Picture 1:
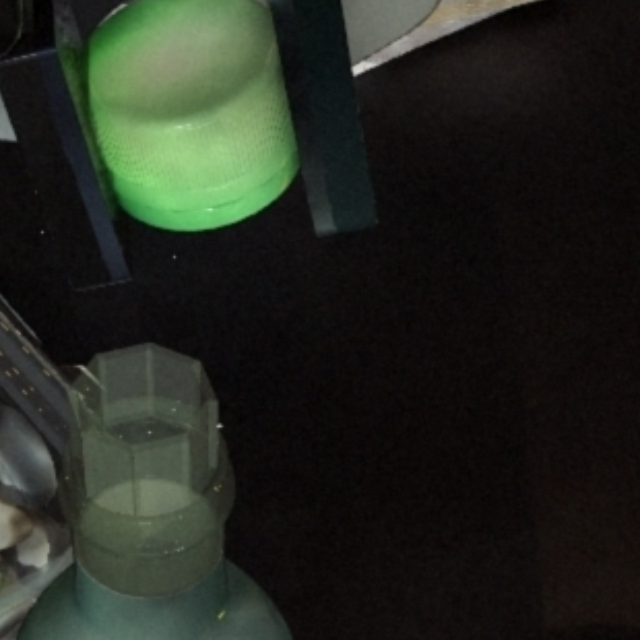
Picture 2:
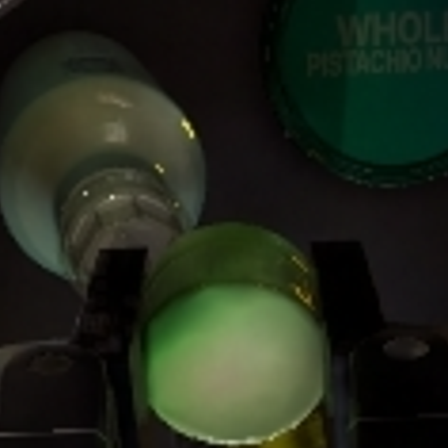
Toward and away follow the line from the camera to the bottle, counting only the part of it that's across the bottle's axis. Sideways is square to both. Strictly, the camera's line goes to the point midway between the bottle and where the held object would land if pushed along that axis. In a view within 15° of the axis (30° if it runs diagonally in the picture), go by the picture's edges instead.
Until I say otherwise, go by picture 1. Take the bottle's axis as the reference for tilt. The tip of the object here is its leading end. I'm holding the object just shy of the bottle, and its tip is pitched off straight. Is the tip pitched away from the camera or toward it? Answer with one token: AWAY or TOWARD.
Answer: AWAY

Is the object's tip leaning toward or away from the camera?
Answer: It's leaning away from the camera.

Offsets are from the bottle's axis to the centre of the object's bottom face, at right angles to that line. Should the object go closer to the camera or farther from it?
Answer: Closer

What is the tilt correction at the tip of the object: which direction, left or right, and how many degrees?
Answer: Left, 10°

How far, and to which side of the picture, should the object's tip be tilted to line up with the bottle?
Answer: 10° to the left

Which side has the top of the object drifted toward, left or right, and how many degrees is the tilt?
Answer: Left, 10°

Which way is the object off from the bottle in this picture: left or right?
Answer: right

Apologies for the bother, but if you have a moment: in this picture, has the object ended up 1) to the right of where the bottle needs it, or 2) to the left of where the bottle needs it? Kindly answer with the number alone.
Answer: 1
